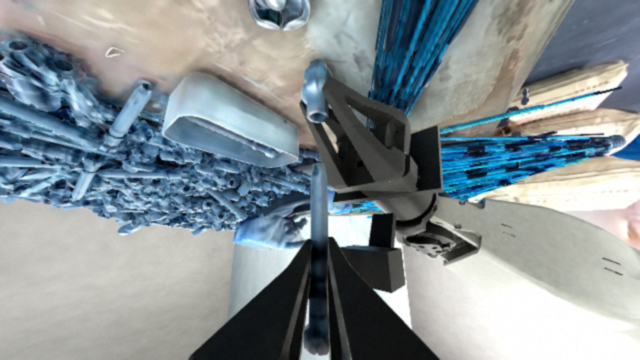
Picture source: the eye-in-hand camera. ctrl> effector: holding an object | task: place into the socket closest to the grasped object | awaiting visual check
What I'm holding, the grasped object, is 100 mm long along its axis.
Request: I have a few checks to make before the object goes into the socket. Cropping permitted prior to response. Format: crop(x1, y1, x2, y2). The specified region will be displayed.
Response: crop(260, 70, 400, 210)
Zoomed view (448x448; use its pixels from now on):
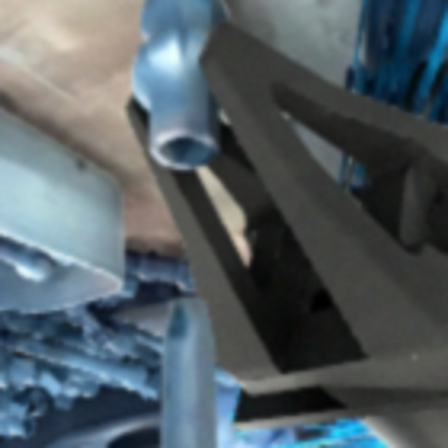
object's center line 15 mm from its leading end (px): (189, 376)
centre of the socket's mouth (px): (184, 151)
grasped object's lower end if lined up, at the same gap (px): (186, 303)
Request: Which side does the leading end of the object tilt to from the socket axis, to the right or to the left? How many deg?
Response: 0 degrees
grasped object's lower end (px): (188, 302)
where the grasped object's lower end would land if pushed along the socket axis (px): (186, 150)
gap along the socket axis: 34.3 mm
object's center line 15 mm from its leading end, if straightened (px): (189, 375)
